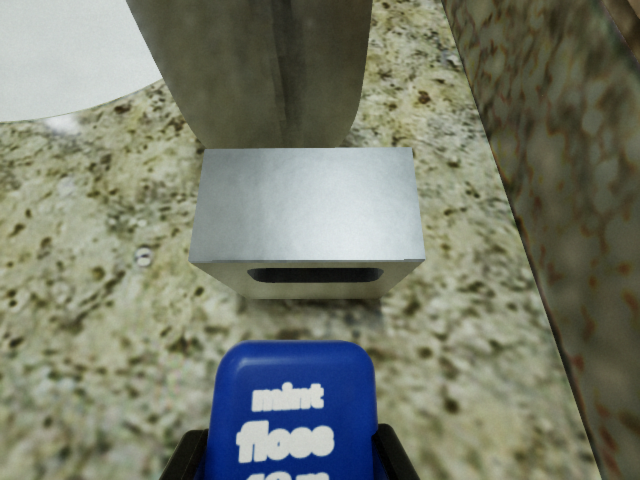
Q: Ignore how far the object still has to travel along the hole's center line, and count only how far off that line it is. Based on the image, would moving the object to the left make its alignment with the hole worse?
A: Yes
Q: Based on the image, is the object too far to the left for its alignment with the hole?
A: Yes
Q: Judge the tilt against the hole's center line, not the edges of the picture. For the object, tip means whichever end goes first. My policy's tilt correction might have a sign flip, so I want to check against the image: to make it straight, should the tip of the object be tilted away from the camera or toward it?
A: The tip should be tilted away from the camera.
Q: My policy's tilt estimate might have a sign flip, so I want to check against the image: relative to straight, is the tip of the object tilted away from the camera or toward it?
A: The tip is tilted toward the camera.
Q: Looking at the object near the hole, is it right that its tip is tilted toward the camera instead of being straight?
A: Yes
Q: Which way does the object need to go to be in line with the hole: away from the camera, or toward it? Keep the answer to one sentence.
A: It needs to go away from the camera.
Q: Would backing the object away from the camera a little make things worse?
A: No
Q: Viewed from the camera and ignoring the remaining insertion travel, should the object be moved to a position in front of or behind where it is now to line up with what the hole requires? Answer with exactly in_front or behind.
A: behind
